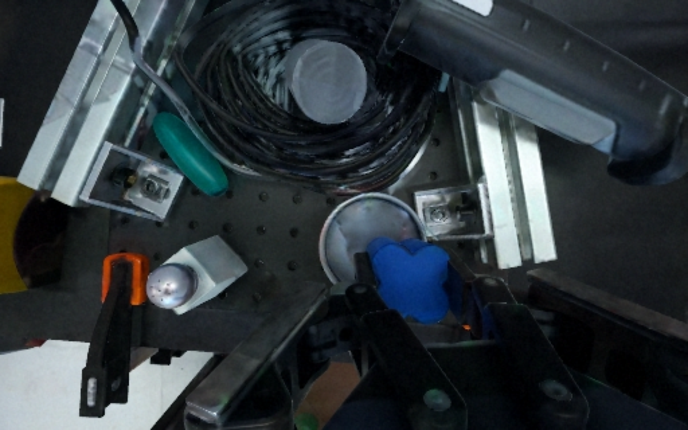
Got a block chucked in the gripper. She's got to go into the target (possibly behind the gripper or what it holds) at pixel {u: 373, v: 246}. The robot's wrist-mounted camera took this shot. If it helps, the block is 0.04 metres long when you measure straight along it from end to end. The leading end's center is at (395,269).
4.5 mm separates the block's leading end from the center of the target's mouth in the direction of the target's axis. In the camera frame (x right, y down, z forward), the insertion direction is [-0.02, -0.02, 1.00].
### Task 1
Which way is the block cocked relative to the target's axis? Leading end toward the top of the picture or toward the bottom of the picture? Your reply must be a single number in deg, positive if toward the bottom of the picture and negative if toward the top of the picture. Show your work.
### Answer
Leading end at (395,269)
30 mm back along its center line: (406,279)
If it were straight, that would be at (407,280)
The difference has a component of 0.9 px toward the top of the picture
At about 2.04 px/mm, that's 0.9 / 2.04 = 0.4 mm
Its tail end leans asin(0.4 / 30) = 1° that way, so its leading end points toward the bottom of the picture
Answer: 1
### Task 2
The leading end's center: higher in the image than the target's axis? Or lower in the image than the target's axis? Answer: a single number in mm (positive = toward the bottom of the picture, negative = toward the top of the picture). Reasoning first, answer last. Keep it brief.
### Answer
Leading end at (395,269), target at (373,246)
Gap along the axis ≈ 4.5 mm
Pushed straight in, it lands at (394,267)
Its miss has a component of 20.8 px toward the bottom of the picture
Scale that way ≈ 1.68 px/mm
Offset = 20.8 / 1.68 = 12.4 mm
Answer: 12.4
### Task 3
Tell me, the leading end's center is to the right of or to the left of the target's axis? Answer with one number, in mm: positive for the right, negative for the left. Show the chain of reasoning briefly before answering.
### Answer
Leading end at (395,269), target at (373,246)
Gap along the axis ≈ 4.5 mm
Pushed straight in, it lands at (394,267)
Its miss has a component of 21.2 px to the right
Scale that way ≈ 1.68 px/mm
Offset = 21.2 / 1.68 = 12.6 mm
Answer: 12.6
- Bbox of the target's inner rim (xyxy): [325, 198, 421, 295]
